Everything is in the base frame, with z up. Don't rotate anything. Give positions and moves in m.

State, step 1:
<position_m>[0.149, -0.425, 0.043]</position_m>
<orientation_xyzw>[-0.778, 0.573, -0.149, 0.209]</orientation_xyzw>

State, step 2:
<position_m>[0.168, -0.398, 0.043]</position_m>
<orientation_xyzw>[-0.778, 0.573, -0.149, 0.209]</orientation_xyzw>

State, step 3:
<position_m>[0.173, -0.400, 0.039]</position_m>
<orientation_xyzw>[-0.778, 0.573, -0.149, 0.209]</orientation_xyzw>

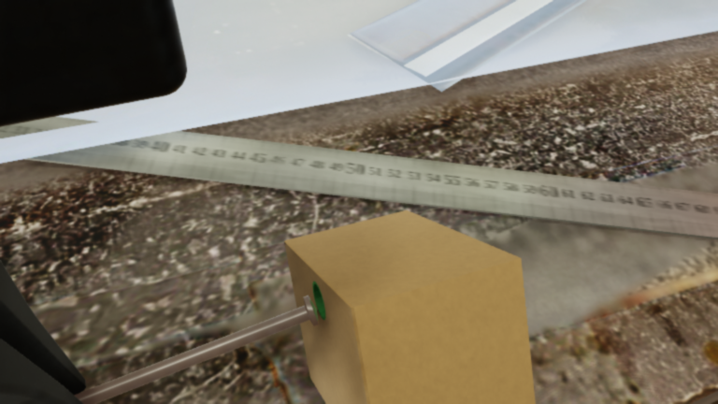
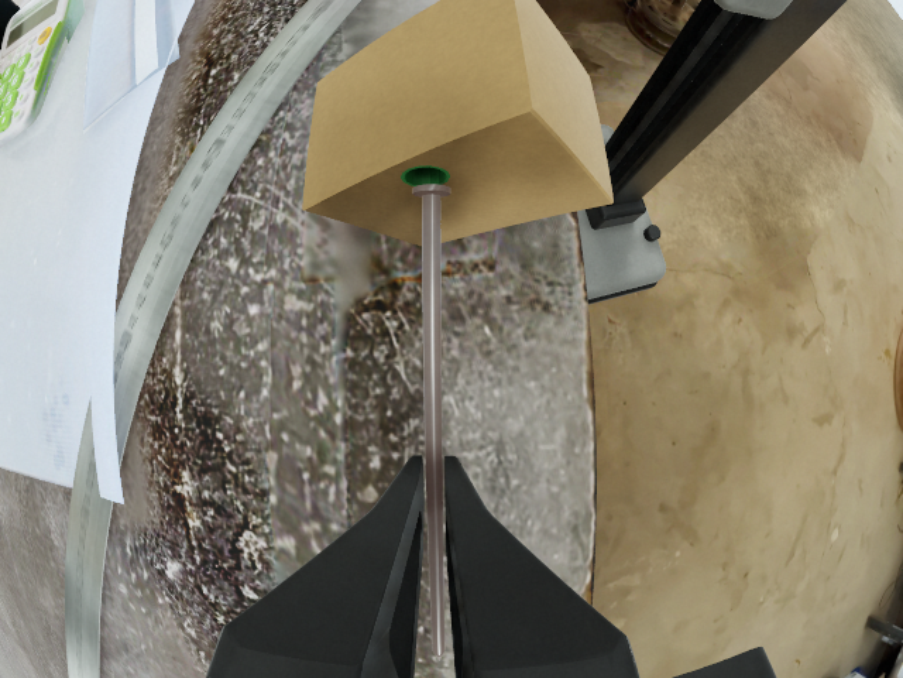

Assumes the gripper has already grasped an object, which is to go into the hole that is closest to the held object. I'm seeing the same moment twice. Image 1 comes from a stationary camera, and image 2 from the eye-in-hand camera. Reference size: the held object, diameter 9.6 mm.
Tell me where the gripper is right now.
[0.173, -0.400, 0.039]
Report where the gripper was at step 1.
[0.149, -0.425, 0.043]
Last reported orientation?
[-0.778, 0.573, -0.149, 0.209]
